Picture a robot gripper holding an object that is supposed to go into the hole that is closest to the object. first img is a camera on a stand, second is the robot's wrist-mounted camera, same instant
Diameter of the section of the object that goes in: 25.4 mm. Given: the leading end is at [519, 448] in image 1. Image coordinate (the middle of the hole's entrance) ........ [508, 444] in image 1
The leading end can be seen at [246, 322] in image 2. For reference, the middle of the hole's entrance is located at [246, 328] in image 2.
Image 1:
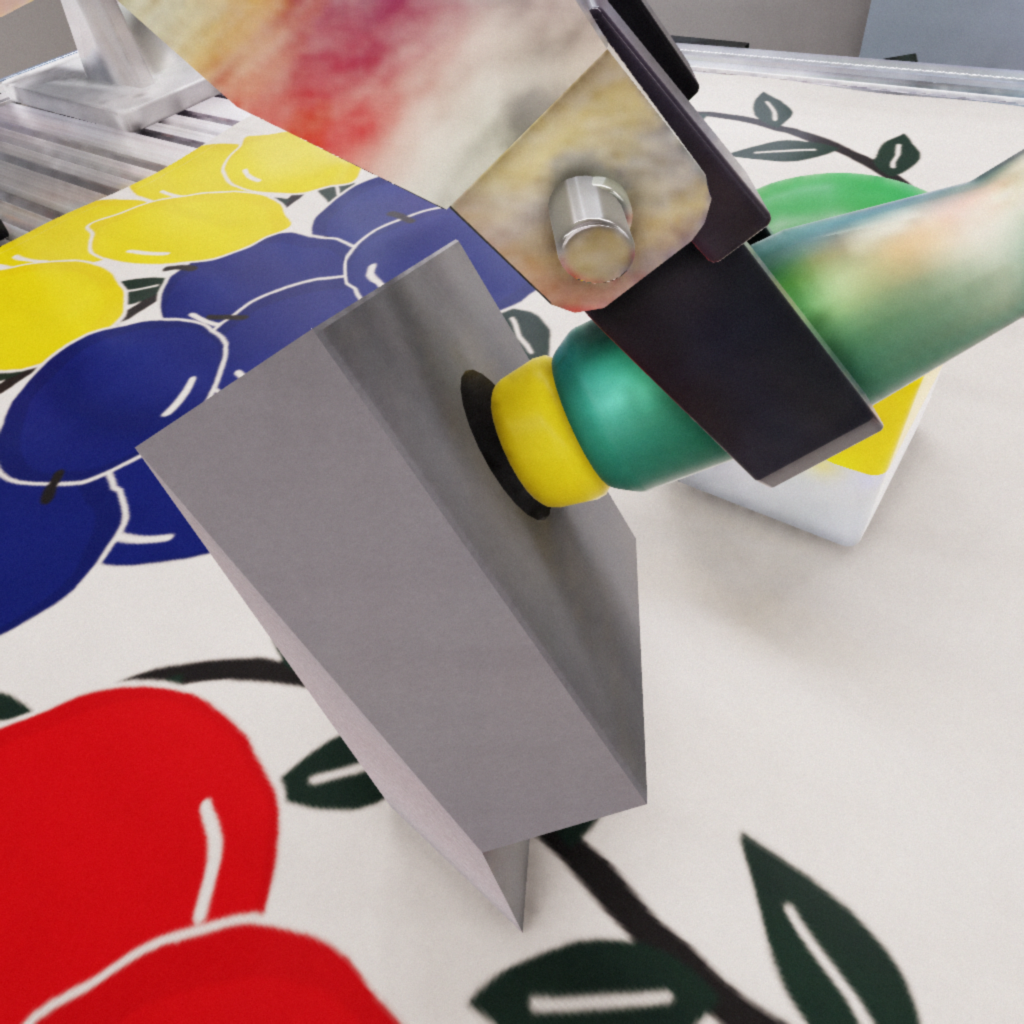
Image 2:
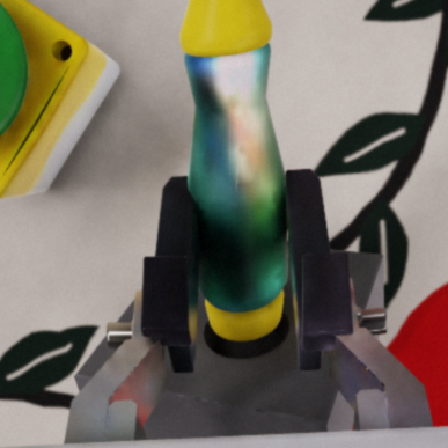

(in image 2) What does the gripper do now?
Swing the object's back end 3.1 deg closer to the camera, pivoting on its leading end. Move the object 1.8 mm closer to the camera. Then slide it straight in.
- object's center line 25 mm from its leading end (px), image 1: [657, 385]
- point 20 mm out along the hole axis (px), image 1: [614, 388]
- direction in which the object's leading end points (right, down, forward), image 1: [-0.87, 0.37, 0.32]
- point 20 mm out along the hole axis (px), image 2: [238, 277]
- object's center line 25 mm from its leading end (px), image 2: [237, 255]
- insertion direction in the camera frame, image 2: [0.11, 0.83, 0.54]
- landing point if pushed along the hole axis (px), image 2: [246, 324]
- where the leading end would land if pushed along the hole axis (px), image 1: [514, 451]
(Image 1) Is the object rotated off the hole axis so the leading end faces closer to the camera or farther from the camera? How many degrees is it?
1.5 deg closer
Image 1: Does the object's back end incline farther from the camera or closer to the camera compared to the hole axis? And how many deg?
1.5 deg farther
